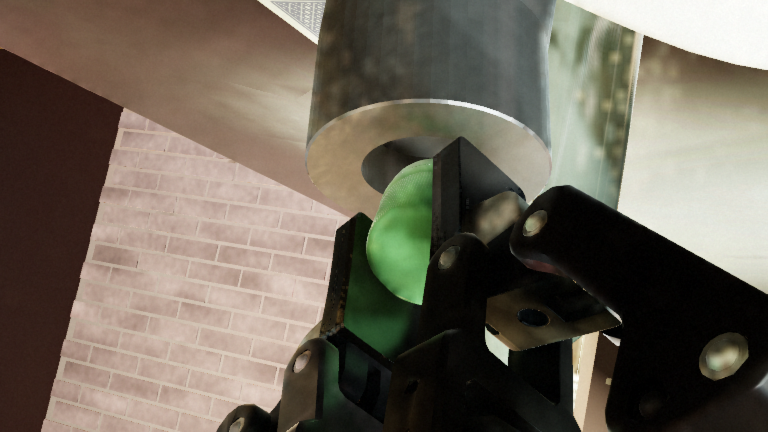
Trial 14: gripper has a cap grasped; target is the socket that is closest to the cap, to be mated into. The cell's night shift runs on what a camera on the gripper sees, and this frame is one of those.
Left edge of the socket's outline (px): (361, 170)
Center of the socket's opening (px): (427, 172)
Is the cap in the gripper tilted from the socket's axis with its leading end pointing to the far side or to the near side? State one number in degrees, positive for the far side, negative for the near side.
34
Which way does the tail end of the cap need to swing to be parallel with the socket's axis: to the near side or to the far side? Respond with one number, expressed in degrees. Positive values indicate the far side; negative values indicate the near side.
34
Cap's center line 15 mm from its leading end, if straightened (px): (437, 267)
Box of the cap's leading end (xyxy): [386, 157, 494, 255]
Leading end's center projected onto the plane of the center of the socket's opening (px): (440, 173)
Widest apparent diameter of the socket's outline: 133 px
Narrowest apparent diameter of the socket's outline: 68 px
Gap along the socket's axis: 9 mm
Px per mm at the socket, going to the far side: 2.2
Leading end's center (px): (439, 207)
